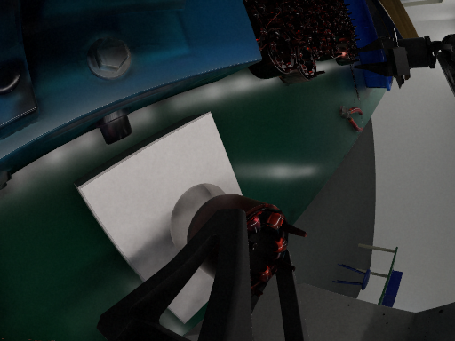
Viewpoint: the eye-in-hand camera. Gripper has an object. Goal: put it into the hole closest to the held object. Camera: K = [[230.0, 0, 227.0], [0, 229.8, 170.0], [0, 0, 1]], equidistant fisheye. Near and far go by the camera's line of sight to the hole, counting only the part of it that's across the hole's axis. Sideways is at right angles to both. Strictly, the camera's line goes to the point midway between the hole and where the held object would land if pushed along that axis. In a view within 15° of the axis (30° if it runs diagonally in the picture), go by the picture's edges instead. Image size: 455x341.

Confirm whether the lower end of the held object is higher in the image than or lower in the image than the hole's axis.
Lower

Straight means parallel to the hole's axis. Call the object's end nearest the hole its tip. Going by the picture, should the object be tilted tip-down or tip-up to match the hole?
tip-down

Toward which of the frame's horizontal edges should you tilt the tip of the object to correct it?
Toward the bottom edge

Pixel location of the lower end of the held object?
[220, 232]

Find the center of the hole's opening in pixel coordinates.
[203, 221]

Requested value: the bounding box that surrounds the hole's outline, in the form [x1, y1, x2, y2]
[169, 183, 231, 258]

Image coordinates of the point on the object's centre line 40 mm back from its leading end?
[273, 258]

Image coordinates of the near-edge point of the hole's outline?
[173, 209]

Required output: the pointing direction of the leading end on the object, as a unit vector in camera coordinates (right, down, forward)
[-0.65, -0.13, 0.75]

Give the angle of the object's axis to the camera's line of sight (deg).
45°

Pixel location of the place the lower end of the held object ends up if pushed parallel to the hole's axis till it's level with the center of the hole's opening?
[202, 225]

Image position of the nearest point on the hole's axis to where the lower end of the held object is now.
[221, 227]

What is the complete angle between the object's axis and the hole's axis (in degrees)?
5°
